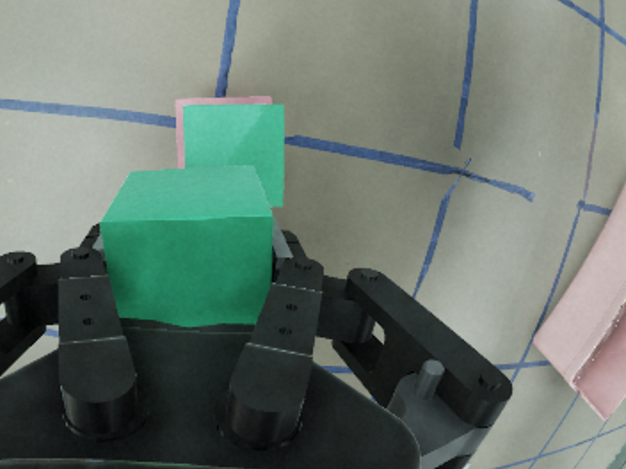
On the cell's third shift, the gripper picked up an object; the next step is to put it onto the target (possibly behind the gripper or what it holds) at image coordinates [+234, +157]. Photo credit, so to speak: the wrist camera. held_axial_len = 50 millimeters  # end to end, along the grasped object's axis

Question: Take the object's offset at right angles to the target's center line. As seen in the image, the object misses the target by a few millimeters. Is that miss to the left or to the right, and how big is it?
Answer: To the left, 18.0 mm

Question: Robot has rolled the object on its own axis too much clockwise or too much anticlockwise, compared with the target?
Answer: anticlockwise

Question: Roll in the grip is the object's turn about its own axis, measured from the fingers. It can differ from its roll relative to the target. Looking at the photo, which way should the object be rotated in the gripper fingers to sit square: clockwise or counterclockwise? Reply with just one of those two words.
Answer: clockwise

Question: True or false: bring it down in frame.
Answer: False

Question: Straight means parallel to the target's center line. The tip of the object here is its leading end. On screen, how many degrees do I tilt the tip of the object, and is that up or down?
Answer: 7.2°, down
